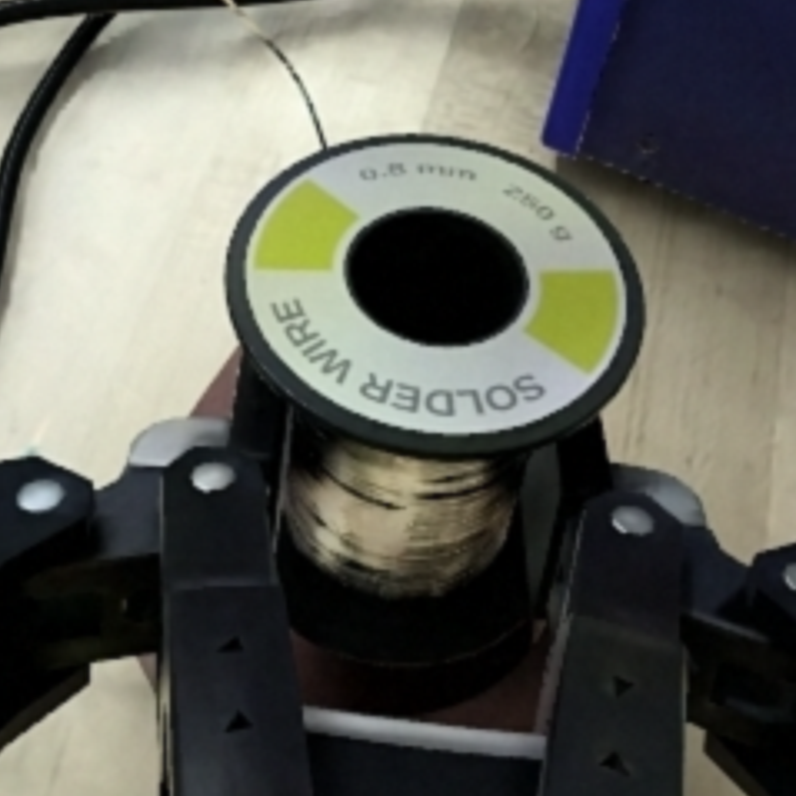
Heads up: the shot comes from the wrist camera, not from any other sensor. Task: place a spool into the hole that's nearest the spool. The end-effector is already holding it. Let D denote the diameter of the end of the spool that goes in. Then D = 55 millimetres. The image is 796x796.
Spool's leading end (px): [394, 503]
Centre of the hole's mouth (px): [388, 535]
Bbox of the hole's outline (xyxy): [214, 381, 561, 716]
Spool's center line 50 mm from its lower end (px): [433, 296]
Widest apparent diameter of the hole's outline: 350 px
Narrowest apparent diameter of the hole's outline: 330 px
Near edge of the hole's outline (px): [356, 712]
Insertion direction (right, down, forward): [-0.06, 0.59, 0.80]
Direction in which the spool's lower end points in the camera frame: [-0.09, 0.69, 0.72]
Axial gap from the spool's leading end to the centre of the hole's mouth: 5 mm
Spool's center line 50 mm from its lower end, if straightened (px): [424, 336]
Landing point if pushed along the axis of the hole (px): [392, 515]
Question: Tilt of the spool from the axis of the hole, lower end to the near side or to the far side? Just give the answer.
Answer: Near side
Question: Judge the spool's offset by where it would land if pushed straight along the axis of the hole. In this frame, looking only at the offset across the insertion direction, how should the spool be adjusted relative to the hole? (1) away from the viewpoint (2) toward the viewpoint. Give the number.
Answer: 2
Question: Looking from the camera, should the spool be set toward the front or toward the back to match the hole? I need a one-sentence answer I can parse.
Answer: It should be set toward the front.
